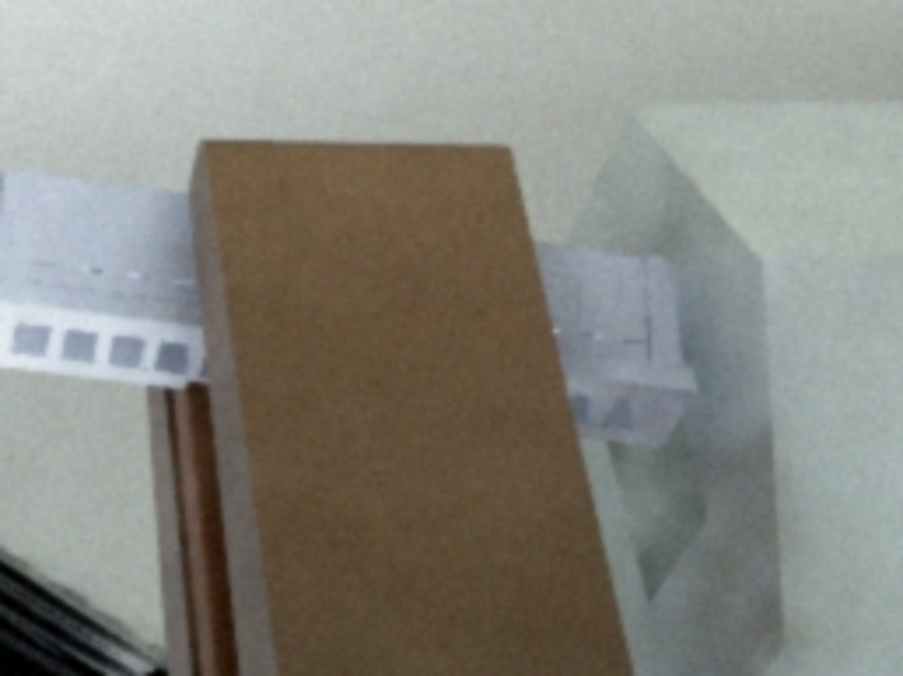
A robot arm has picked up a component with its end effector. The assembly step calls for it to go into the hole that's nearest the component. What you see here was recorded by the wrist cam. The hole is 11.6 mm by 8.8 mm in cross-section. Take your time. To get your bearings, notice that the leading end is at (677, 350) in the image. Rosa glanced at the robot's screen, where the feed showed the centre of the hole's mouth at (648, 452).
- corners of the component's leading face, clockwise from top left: (688, 252), (697, 391), (666, 449), (658, 311)
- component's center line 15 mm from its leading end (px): (351, 307)
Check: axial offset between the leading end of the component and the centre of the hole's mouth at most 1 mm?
yes
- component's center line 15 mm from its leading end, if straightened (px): (358, 364)
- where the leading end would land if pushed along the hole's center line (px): (686, 349)
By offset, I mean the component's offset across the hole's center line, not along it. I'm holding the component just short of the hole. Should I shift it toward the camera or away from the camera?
I should shift it away from the camera.
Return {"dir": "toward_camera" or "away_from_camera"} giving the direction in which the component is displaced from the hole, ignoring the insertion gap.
{"dir": "toward_camera"}
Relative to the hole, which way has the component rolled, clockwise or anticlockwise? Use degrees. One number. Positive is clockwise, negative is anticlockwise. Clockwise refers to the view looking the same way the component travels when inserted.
-2
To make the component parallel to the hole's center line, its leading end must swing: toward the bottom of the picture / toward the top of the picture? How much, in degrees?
10° up
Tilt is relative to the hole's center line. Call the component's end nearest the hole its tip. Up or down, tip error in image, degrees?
Down 10°
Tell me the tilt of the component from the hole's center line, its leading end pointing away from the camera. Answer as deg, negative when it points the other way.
-7
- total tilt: 12°
